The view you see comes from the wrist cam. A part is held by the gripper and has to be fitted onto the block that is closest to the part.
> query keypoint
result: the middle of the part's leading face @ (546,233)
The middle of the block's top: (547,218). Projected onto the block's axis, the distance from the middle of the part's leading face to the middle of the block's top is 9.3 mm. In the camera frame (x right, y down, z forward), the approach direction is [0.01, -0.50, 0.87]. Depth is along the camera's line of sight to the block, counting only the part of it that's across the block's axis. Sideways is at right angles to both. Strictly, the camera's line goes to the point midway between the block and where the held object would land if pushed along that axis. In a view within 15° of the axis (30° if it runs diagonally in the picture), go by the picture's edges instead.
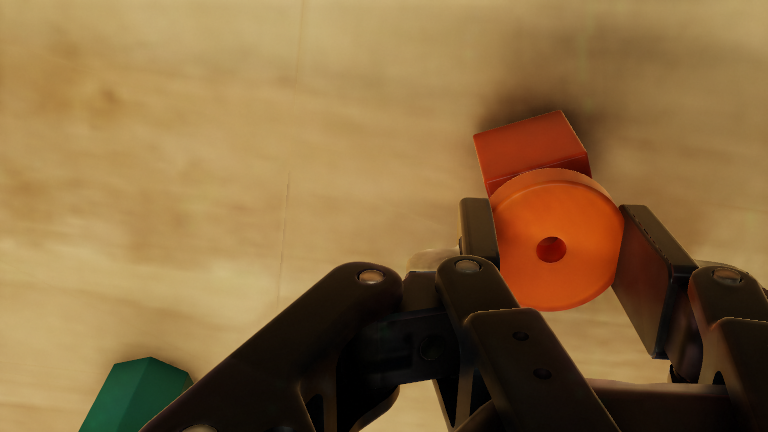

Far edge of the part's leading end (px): (569,289)
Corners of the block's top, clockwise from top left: (483,182), (588,151), (608,251), (511,277)
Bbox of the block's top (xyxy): [483, 151, 608, 277]
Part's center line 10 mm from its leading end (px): (553,250)
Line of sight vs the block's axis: 33°
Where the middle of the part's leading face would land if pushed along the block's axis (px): (539,215)
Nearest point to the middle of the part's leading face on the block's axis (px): (555,235)
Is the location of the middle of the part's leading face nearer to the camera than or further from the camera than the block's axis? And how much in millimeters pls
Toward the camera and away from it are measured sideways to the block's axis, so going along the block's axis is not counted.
1.7 mm nearer
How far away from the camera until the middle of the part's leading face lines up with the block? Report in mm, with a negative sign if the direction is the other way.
1.7
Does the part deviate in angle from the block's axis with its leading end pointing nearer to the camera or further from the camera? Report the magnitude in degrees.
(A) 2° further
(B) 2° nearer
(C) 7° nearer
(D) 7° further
D
